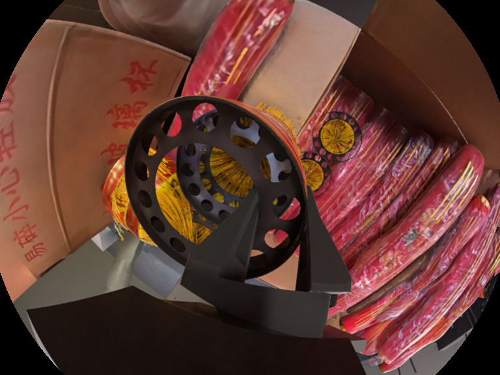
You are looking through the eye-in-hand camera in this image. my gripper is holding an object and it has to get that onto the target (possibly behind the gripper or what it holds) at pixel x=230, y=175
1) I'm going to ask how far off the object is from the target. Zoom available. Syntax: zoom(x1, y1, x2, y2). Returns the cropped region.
zoom(160, 30, 420, 290)
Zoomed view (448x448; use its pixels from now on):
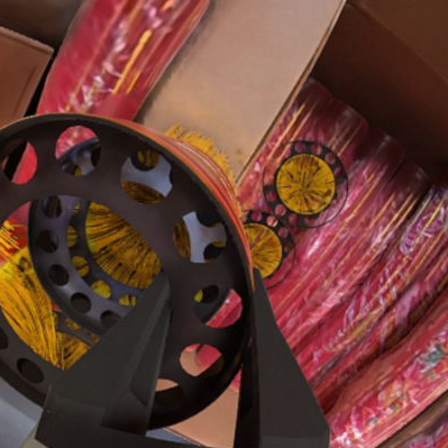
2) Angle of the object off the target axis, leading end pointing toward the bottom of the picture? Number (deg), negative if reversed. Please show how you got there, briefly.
Leading end at (89, 279)
30 mm back along its center line: (62, 307)
If it were straight, that would be at (62, 306)
The difference has a component of 1.0 px toward the bottom of the picture
At about 1.95 px/mm, that's 1.0 / 1.95 = 0.5 mm
Its back end leans asin(0.5 / 30) = 1° that way, so its leading end points toward the top of the picture
Final answer: -1
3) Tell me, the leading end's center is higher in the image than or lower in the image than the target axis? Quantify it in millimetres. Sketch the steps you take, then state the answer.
Leading end at (89, 279), target at (120, 251)
Gap along the axis ≈ 62.2 mm
Pushed straight on, it lands at (127, 244)
Its miss has a component of 7.2 px toward the top of the picture
Scale that way ≈ 1.34 px/mm
Offset = 7.2 / 1.34 = 5.4 mm
Final answer: Higher, 5.4 mm
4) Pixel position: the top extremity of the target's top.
(117, 132)
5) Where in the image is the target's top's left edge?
(26, 244)
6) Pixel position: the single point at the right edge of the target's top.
(238, 261)
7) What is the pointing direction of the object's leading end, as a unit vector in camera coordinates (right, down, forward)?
[0.24, -0.39, 0.89]
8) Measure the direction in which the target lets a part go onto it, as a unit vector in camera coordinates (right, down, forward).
[0.24, -0.37, 0.89]
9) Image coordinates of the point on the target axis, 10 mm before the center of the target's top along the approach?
(116, 255)
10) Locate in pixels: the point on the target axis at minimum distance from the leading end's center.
(82, 287)
